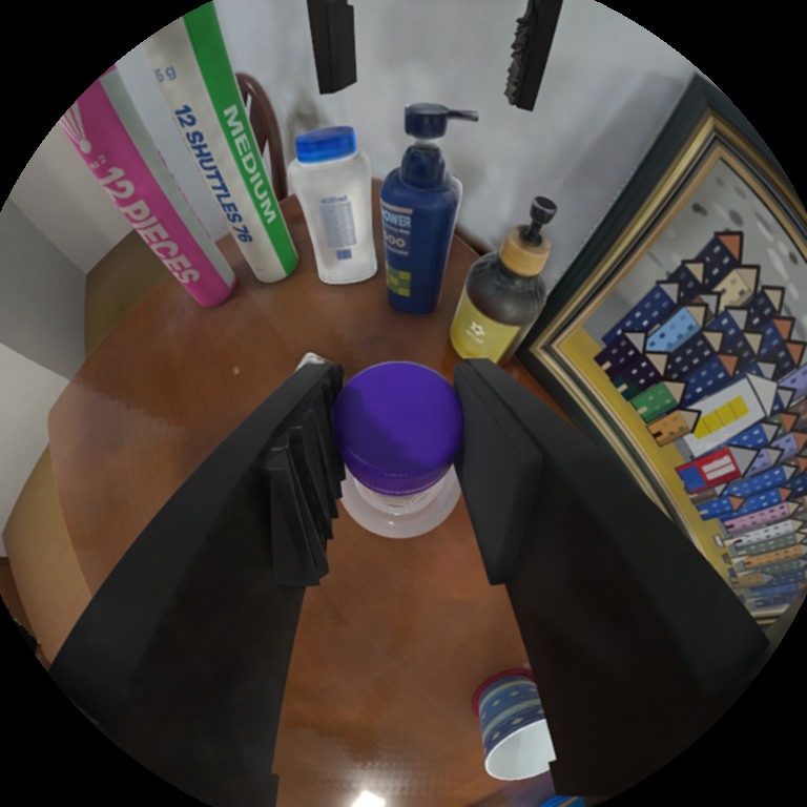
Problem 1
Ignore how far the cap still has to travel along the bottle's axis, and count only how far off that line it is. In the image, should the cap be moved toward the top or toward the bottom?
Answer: Bottom
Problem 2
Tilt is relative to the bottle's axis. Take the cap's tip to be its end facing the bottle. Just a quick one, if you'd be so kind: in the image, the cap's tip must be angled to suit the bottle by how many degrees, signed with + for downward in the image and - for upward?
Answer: -15.5°
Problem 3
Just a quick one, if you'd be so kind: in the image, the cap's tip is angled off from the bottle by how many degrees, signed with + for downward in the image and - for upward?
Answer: +15.5°
